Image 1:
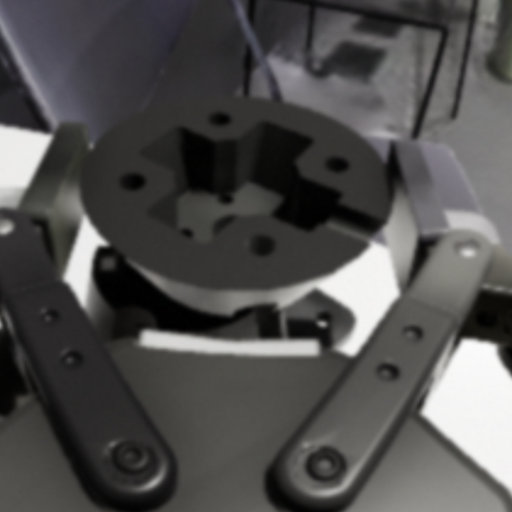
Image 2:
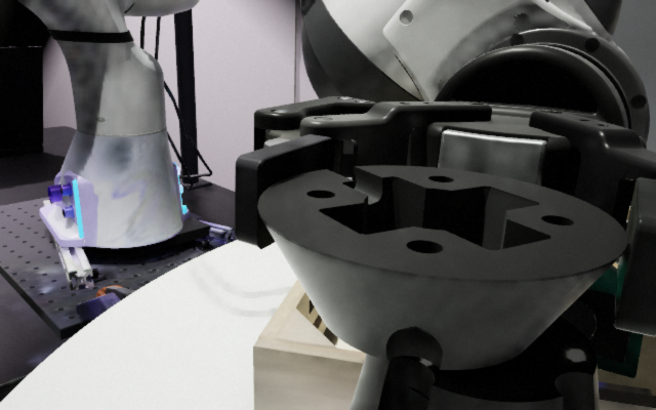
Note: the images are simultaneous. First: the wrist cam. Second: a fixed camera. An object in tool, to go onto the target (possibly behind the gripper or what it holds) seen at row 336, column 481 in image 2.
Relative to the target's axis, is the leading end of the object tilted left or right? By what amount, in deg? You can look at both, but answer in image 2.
left, 1 degree
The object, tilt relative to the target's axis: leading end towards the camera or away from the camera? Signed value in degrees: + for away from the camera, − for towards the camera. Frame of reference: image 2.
-1
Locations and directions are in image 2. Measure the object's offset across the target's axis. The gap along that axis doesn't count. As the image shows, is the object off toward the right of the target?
No
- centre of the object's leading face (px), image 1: (233, 248)
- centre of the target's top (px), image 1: (183, 263)
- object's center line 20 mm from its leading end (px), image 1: (236, 189)
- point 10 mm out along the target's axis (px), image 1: (183, 235)
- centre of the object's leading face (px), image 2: (423, 311)
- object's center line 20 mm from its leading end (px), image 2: (432, 227)
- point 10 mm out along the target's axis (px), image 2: (486, 295)
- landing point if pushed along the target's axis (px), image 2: (422, 327)
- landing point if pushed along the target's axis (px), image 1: (232, 259)
